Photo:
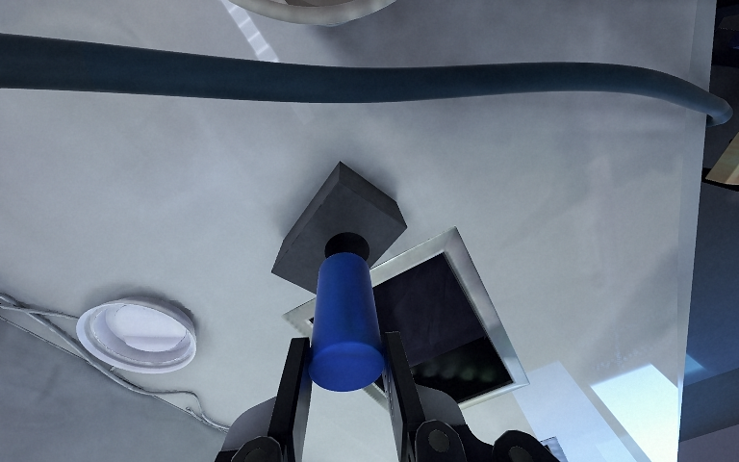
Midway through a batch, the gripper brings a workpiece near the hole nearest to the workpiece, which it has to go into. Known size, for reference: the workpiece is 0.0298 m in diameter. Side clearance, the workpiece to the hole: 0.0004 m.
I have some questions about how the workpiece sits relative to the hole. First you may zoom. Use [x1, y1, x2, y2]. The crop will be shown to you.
[230, 190, 450, 410]
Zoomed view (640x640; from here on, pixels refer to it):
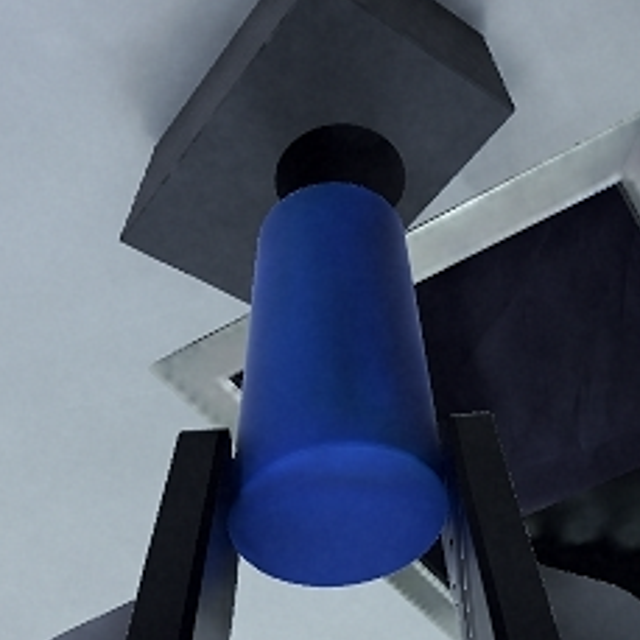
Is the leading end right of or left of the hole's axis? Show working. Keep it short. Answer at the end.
Leading end at [332, 243], hole at [340, 180]
Gap along the axis ≈ 26.3 mm
Pushed straight in, it lands at [332, 172]
Its miss has a component of 8.4 px left
Scale that way ≈ 4.32 px/mm
Offset = 8.4 / 4.32 = 1.9 mm
So: Left
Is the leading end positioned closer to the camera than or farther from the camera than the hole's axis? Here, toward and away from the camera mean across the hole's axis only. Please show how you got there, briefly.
Leading end at [332, 243], hole at [340, 180]
Gap along the axis ≈ 26.3 mm
Pushed straight in, it lands at [332, 172]
Its miss has a component of 8.3 px closer to the camera
Scale that way ≈ 3.6 px/mm
Offset = 8.3 / 3.6 = 2.3 mm
So: Closer
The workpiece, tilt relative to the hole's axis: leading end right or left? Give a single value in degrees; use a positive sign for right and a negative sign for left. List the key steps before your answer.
Leading end at [332, 243]
50 mm back along its center line: [339, 450]
If it were straight, that would be at [332, 459]
The difference has a component of 7.0 px right
At about 6.94 px/mm, that's 7.0 / 6.94 = 1.0 mm
Its tail end leans asin(1.0 / 50) = 1° that way, so its leading end points left
So: -1
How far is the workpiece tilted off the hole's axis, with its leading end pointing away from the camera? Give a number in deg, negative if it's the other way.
2
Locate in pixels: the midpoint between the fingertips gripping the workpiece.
[339, 472]
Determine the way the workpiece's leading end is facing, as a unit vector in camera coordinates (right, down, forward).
[-0.10, -0.46, 0.88]
